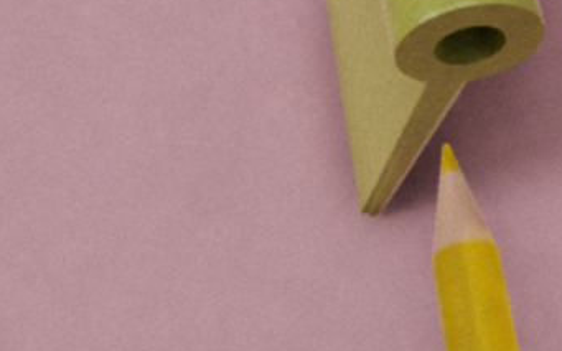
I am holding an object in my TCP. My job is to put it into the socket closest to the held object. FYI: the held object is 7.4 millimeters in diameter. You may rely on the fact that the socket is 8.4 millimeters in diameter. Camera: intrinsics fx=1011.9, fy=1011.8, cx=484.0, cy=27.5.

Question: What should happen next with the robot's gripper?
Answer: Tilt the object's back end 3 deg away from the camera, pivoting on its leading end. Shift the object 5.1 mm right and 5.9 mm toward the camera. Then push it straight in.
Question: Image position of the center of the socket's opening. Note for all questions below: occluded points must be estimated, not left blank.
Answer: (470, 46)
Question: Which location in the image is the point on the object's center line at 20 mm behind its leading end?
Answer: (476, 316)
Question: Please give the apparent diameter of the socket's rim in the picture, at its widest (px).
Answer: 73 px
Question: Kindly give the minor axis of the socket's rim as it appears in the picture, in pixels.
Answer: 36 px
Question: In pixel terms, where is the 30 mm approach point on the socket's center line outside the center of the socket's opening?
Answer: (532, 306)
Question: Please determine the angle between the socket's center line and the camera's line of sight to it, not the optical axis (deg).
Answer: 61 deg
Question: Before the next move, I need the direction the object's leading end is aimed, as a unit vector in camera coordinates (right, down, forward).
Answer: [-0.18, -0.82, 0.54]
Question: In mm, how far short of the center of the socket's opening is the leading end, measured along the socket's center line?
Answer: 8.6 mm
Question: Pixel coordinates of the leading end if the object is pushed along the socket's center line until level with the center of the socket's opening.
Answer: (431, 79)
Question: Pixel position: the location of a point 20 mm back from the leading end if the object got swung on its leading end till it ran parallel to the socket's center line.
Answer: (482, 318)
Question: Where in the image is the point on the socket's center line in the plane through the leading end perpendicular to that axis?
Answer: (486, 113)
